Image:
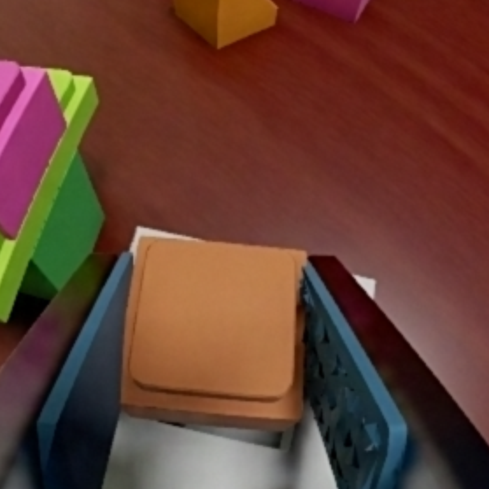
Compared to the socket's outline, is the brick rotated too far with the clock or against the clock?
against

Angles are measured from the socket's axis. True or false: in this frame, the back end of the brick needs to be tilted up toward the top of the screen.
False

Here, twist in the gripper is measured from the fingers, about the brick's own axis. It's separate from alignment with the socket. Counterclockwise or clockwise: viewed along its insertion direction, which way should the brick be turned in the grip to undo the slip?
It should be turned counterclockwise in the grip.

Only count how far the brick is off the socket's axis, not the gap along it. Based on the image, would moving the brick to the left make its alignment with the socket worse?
Yes
